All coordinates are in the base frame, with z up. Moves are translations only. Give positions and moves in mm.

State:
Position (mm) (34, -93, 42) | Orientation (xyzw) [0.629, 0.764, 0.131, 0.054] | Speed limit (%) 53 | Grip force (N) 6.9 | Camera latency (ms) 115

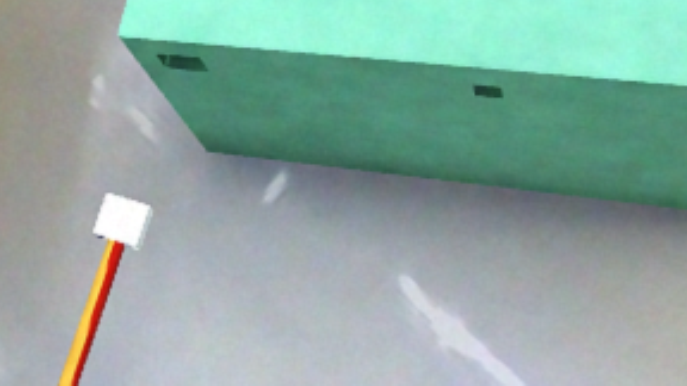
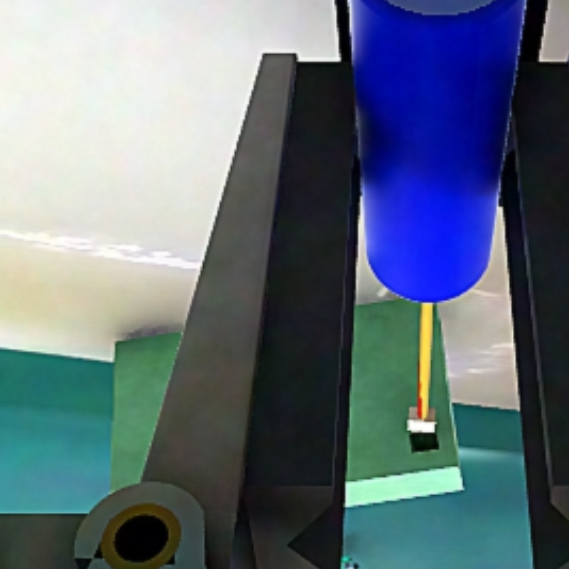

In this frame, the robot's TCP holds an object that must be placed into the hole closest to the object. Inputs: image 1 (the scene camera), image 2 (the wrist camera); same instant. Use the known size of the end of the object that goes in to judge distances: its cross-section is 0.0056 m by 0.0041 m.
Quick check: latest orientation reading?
[0.629, 0.764, 0.131, 0.054]

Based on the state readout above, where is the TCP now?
(34, -93, 42)
